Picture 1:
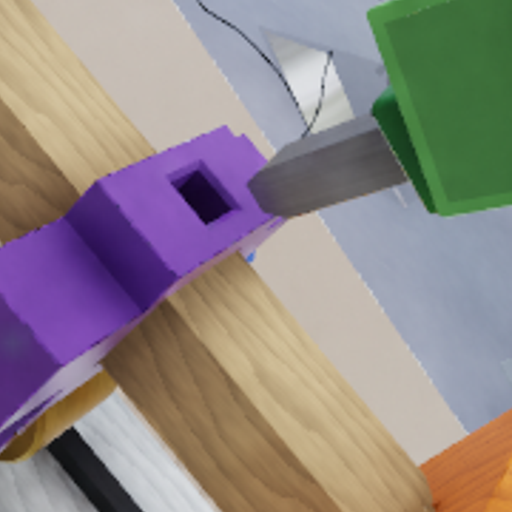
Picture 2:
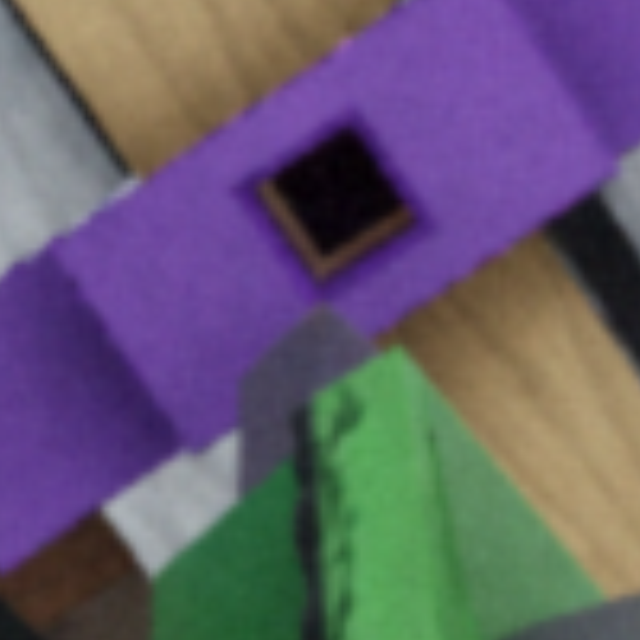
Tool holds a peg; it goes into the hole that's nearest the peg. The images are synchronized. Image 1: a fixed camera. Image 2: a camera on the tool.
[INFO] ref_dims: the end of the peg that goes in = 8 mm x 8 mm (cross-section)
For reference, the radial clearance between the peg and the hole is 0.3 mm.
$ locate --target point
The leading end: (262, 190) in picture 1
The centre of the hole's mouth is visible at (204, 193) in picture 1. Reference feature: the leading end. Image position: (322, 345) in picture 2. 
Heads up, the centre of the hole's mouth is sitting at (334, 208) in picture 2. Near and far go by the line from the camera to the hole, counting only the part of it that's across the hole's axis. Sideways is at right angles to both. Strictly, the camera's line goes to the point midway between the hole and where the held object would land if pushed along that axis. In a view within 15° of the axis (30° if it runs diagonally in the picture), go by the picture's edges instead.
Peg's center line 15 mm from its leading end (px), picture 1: (341, 162)
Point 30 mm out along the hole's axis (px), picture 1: (332, 64)
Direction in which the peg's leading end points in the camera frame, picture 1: [-0.73, 0.19, 0.66]
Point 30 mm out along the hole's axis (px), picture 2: (329, 241)
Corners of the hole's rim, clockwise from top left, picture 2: (240, 190), (352, 115), (428, 226), (316, 301)
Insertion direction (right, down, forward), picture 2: [0.01, -0.20, 0.98]
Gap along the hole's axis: 11.7 mm
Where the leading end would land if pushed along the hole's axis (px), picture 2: (324, 327)
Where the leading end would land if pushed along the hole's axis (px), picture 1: (214, 236)
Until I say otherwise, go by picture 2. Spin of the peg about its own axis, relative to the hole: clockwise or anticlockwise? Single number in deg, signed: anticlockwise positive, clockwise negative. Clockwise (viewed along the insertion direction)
11
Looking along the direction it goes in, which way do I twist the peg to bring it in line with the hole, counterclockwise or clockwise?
Twist it 11° clockwise.
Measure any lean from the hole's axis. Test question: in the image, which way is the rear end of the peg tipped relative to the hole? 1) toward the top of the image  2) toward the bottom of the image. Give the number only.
2
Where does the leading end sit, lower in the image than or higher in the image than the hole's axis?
Lower
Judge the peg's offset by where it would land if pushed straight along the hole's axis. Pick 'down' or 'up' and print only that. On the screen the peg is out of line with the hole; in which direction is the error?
down
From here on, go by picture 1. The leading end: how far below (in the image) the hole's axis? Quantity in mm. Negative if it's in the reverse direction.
5.6
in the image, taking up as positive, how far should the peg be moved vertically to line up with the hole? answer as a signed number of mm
+5.6 mm
